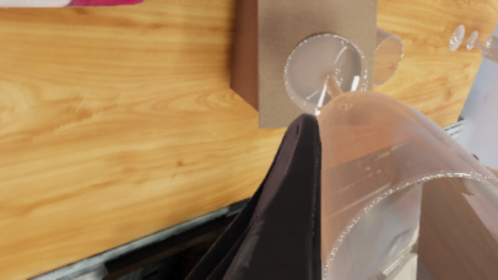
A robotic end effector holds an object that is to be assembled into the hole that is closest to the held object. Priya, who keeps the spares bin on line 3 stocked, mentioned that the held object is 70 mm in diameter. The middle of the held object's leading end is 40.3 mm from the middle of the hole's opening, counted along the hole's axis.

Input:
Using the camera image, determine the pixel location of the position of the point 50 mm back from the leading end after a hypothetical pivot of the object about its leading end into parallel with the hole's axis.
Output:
(335, 92)
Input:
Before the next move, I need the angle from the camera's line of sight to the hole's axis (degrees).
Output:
14°
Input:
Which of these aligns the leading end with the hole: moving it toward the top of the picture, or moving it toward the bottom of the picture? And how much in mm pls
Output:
Down, 4 mm
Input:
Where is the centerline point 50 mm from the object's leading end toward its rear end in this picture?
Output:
(335, 91)
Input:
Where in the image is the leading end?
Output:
(327, 75)
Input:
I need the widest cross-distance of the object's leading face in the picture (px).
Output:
85 px
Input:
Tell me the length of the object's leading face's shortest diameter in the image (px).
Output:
81 px
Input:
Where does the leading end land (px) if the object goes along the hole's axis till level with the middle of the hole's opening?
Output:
(322, 65)
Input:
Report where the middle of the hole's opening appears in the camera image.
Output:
(324, 69)
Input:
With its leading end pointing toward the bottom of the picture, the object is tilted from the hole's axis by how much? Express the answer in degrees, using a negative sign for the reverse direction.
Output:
1
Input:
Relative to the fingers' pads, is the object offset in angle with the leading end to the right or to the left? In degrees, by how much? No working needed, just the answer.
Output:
Right, 1°
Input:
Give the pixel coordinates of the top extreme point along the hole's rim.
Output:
(324, 32)
